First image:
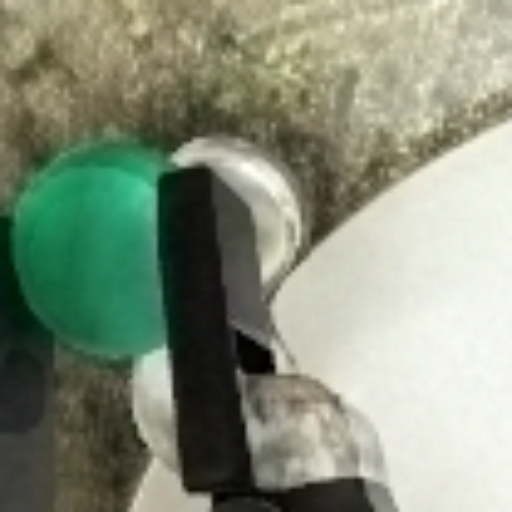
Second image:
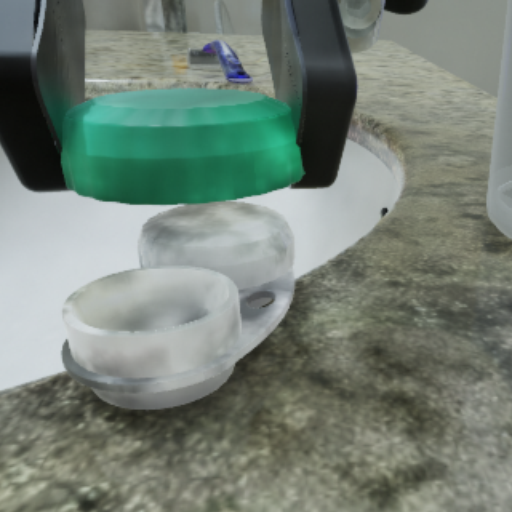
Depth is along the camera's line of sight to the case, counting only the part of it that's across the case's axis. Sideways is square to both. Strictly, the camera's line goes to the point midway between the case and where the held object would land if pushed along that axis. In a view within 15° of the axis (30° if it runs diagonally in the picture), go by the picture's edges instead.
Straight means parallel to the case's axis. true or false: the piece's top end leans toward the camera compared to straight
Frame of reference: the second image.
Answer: false
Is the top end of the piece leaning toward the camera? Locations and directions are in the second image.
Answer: No
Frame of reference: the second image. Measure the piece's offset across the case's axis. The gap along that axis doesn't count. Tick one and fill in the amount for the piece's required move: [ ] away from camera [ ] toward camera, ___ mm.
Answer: Away from camera, 8.6 mm
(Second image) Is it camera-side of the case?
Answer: Yes.
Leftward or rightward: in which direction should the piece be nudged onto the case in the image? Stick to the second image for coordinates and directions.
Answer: Leftward
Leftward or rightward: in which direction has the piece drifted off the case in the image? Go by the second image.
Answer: Rightward
